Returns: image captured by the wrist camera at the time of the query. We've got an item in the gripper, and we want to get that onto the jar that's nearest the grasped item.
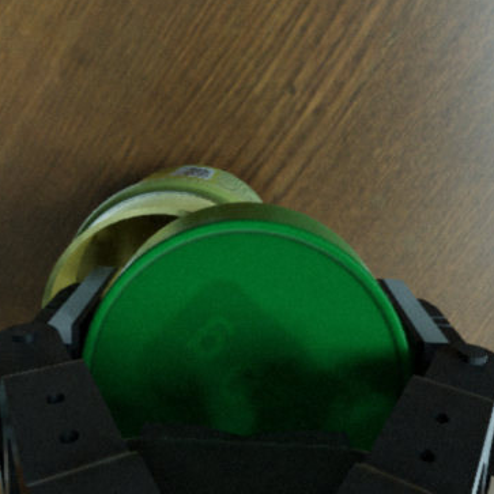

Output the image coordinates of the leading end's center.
[245, 343]

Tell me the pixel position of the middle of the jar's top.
[160, 325]

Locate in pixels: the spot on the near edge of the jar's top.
[184, 208]

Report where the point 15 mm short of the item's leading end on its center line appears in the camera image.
[245, 370]

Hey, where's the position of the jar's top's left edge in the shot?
[41, 299]

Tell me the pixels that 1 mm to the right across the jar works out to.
3.9

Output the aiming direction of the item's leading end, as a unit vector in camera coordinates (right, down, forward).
[0.02, -0.06, 1.00]

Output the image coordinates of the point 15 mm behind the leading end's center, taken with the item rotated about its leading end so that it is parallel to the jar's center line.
[245, 374]

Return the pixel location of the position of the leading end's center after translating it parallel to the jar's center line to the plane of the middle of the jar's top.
[246, 330]

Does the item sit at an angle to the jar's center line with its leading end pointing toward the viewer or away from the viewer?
away

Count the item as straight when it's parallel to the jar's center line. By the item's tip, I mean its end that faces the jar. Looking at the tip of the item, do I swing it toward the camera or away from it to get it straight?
Toward

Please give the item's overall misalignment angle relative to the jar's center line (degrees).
4
